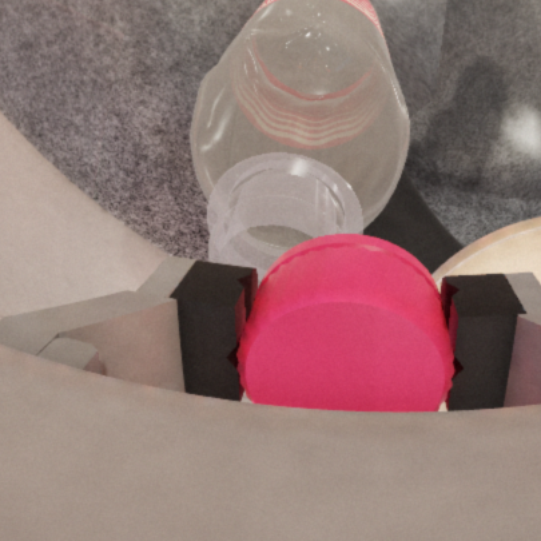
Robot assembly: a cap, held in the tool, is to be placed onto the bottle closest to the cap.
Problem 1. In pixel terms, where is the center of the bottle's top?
[276, 273]
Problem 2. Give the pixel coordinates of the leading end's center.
[348, 316]
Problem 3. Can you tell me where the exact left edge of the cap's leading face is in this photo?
[255, 305]
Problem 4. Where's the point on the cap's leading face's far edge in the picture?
[341, 385]
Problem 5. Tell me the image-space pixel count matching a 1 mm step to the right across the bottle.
5.5
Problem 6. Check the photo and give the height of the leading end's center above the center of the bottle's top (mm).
11.0 mm
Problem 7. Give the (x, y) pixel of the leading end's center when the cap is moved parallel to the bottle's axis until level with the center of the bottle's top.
[347, 277]
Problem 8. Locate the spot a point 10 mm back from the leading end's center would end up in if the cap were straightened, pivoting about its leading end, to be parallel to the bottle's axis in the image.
[350, 356]
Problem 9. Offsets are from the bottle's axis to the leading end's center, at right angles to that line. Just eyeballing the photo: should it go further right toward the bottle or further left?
It should go further left.
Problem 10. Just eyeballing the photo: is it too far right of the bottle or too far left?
It's too far right.
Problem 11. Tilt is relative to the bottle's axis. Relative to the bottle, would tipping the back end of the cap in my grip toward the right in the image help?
Yes
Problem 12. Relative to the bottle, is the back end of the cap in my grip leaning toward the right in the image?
No
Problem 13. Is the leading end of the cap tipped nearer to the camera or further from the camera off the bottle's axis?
Further
